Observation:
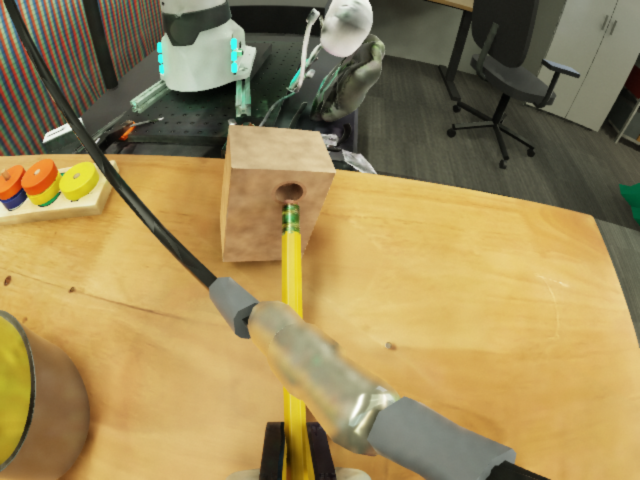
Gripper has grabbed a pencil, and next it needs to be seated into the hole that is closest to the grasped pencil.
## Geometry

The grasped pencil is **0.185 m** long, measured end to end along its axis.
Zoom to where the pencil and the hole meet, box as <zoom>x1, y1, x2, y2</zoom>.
<zoom>250, 150, 350, 250</zoom>
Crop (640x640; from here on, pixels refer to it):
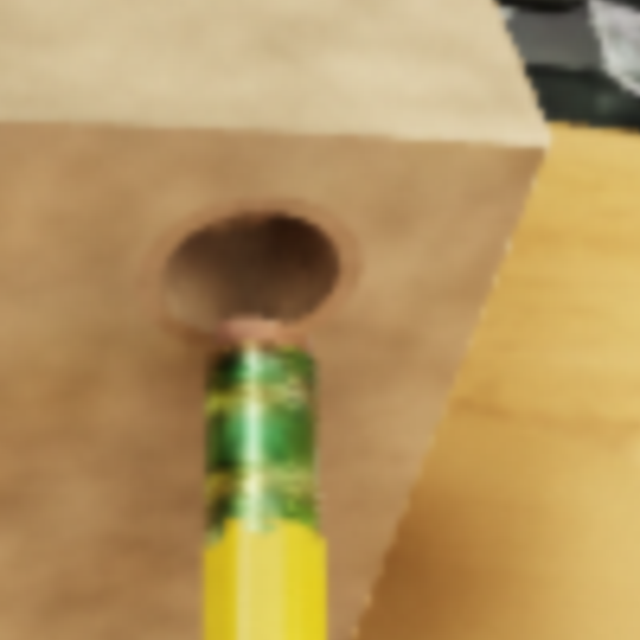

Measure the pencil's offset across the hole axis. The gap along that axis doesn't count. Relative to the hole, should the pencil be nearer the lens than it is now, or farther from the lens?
Nearer

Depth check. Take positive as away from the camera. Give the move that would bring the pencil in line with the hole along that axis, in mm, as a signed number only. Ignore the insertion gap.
-4.0

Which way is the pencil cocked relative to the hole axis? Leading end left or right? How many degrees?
12 degrees right

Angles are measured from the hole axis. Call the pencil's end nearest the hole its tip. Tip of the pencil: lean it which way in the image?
Left

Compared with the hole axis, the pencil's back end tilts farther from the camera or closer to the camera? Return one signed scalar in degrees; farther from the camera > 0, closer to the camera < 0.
12

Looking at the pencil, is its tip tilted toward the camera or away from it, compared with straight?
toward

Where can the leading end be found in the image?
(262, 321)

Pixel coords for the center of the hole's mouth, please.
(250, 276)

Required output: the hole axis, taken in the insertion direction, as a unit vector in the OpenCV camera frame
[-0.24, -0.79, 0.57]

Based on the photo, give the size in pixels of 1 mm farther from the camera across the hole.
9.2

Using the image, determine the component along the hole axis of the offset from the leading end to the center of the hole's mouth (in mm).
1.1

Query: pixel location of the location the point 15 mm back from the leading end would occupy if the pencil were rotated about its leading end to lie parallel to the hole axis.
(299, 469)

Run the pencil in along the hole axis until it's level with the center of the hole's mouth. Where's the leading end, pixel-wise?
(259, 311)
